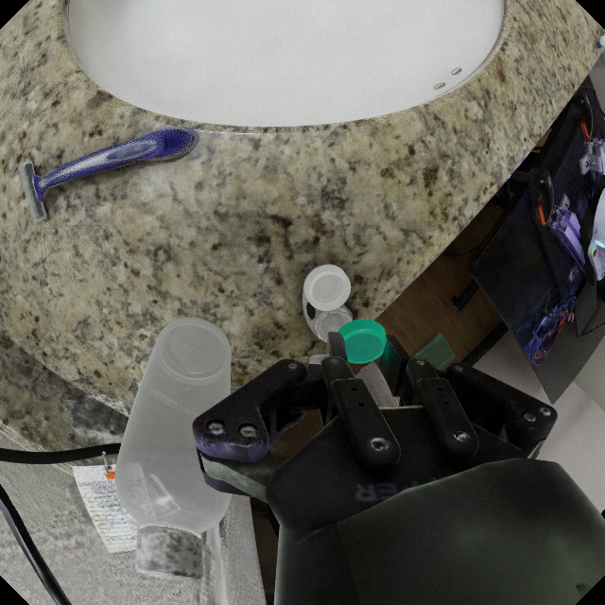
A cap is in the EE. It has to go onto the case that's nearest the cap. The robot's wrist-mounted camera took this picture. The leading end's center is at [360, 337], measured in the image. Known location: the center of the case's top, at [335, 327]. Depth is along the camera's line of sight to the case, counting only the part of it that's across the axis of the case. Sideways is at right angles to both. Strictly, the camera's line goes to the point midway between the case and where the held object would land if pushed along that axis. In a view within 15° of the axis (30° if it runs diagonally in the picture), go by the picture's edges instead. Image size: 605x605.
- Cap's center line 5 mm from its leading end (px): [361, 343]
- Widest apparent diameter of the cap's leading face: 51 px
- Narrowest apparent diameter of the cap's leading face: 35 px
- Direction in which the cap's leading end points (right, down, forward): [0.04, -0.62, 0.79]
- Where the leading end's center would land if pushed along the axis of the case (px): [342, 310]
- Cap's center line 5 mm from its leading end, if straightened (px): [363, 342]

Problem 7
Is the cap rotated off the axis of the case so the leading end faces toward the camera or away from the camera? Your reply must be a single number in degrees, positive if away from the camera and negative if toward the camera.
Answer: -1

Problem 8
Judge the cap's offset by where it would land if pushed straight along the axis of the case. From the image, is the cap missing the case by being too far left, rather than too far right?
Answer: No

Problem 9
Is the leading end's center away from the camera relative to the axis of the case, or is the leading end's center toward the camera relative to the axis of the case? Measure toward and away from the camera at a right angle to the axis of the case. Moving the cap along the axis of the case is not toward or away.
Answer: Toward

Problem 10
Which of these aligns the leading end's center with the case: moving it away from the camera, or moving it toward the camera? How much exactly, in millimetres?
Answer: 10 mm away

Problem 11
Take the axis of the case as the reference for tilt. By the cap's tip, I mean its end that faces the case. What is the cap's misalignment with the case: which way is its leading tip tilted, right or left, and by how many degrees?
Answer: Right, 17 degrees

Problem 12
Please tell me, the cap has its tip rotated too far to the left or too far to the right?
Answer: Too far to the right.
